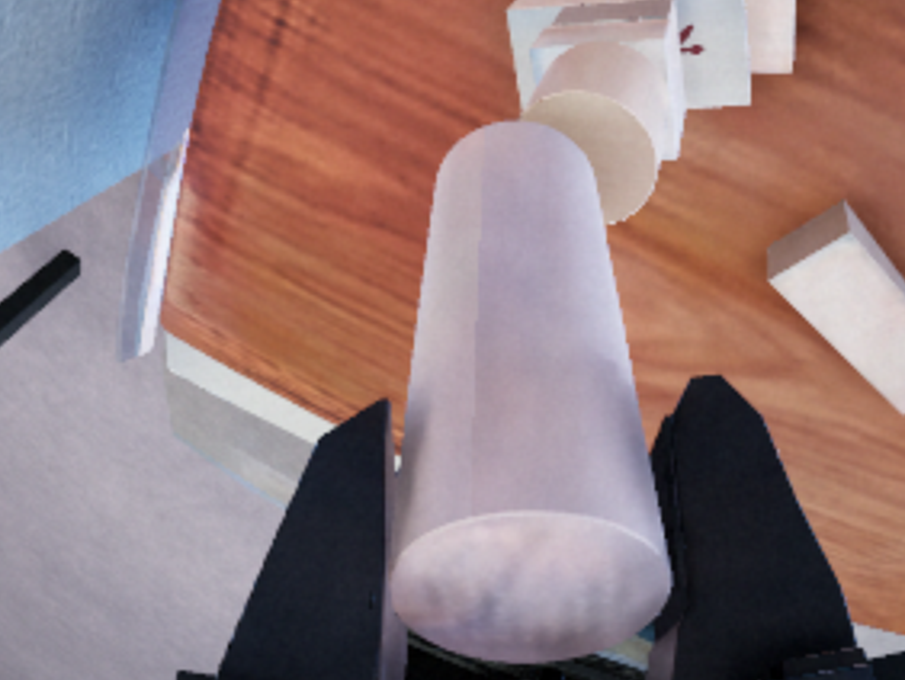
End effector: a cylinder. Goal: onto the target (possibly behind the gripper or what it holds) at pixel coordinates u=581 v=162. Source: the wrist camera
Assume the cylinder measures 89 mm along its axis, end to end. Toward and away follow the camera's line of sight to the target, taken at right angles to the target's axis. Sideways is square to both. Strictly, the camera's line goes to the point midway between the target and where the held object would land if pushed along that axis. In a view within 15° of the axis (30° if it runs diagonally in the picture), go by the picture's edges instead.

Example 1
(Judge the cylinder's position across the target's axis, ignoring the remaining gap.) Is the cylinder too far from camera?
Yes
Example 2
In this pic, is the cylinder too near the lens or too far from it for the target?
Too far
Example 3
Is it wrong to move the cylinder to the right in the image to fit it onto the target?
No
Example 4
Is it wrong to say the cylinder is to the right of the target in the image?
Yes
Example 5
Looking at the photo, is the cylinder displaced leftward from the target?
Yes
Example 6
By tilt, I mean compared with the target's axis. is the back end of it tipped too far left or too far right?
right
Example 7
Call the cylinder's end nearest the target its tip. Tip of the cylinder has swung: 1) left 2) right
1
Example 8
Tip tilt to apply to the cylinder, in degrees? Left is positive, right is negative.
-14°
